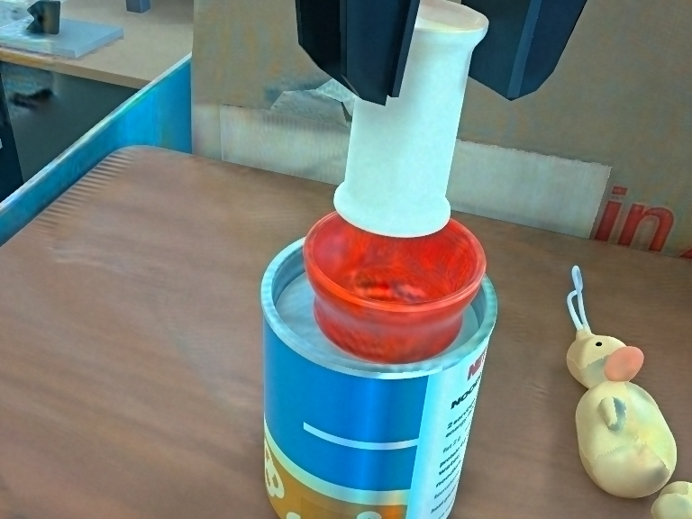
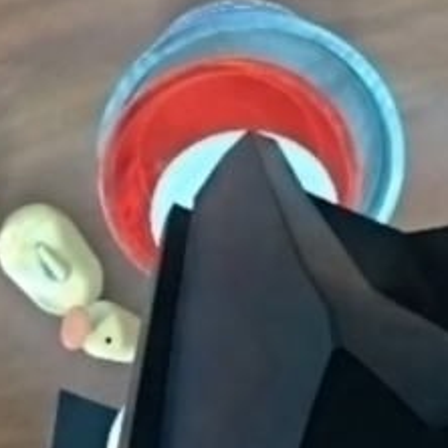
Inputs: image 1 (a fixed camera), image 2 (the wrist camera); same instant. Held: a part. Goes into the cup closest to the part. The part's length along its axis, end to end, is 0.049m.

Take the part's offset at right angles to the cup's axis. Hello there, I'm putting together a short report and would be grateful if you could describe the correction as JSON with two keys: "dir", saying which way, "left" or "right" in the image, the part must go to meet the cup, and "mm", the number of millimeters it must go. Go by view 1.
{"dir": "right", "mm": 2.0}
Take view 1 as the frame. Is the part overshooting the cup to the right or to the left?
left
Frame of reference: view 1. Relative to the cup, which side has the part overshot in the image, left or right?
Left
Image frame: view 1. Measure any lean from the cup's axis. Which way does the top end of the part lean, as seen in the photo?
Right
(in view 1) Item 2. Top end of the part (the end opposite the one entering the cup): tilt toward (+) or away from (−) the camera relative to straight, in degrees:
-5°
